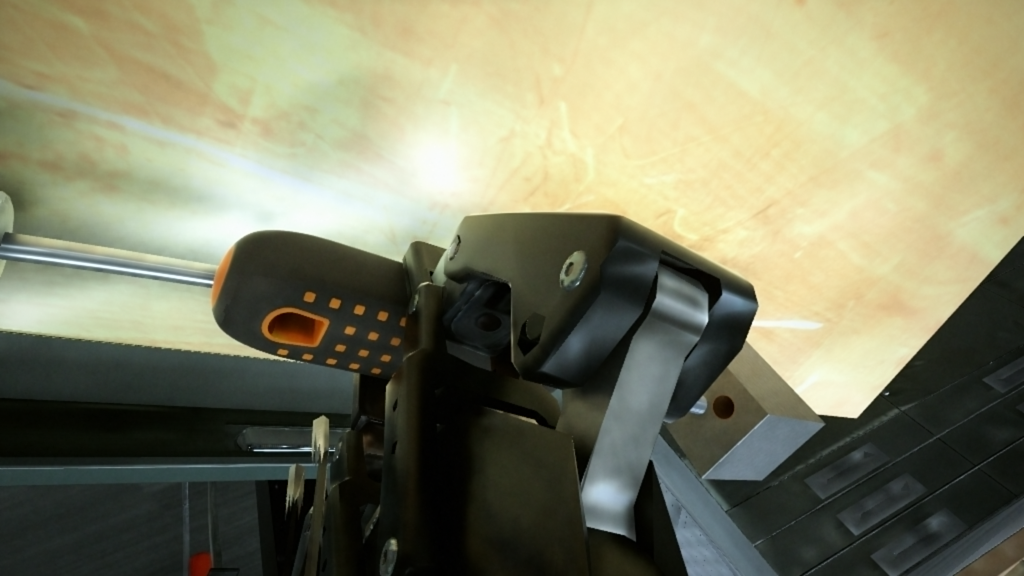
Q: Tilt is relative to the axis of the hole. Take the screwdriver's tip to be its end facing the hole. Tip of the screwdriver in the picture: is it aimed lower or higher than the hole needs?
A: lower
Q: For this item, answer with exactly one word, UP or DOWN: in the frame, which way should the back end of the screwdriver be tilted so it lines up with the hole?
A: DOWN
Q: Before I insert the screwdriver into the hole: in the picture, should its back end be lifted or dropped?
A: Dropped
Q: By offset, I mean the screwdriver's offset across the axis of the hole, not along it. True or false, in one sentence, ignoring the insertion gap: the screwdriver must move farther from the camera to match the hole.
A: True, it must move farther from the camera.
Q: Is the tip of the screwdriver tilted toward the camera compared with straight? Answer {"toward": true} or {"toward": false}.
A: {"toward": true}
